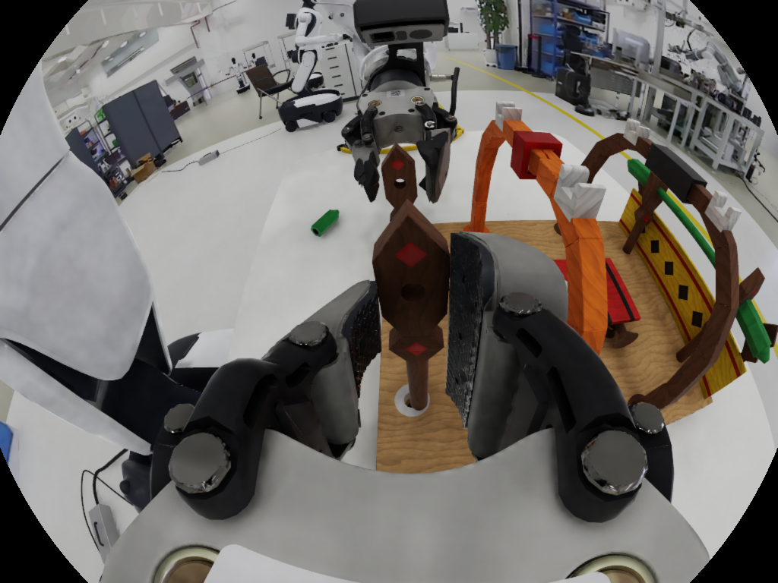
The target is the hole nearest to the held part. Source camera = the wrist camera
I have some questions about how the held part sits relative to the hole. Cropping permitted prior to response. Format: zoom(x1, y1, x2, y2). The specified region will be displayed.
zoom(370, 340, 470, 440)
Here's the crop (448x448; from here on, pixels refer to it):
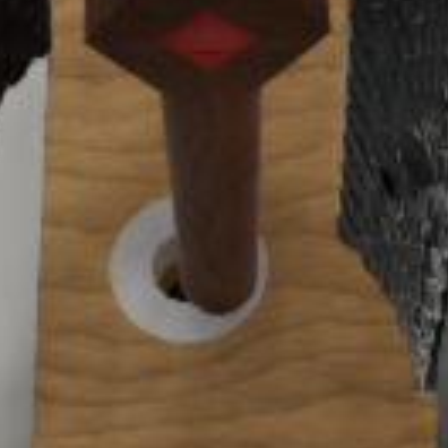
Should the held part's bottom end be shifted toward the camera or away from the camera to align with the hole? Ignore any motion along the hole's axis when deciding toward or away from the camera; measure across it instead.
Away
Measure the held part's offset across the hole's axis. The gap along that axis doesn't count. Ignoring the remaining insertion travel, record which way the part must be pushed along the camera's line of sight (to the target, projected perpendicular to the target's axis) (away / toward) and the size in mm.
Away, 6 mm
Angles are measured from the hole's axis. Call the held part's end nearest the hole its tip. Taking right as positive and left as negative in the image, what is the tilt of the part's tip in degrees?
-2°
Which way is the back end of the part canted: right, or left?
It's canted right.
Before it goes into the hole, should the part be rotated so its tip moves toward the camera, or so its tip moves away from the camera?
It should be rotated so its tip moves away from the camera.
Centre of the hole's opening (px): [188, 267]
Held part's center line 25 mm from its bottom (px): [216, 215]
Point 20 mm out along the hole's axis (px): [180, 225]
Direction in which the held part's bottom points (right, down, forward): [0.10, 0.71, 0.70]
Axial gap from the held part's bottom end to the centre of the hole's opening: 7 mm
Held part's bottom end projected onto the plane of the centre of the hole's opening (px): [220, 301]
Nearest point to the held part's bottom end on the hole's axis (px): [185, 253]
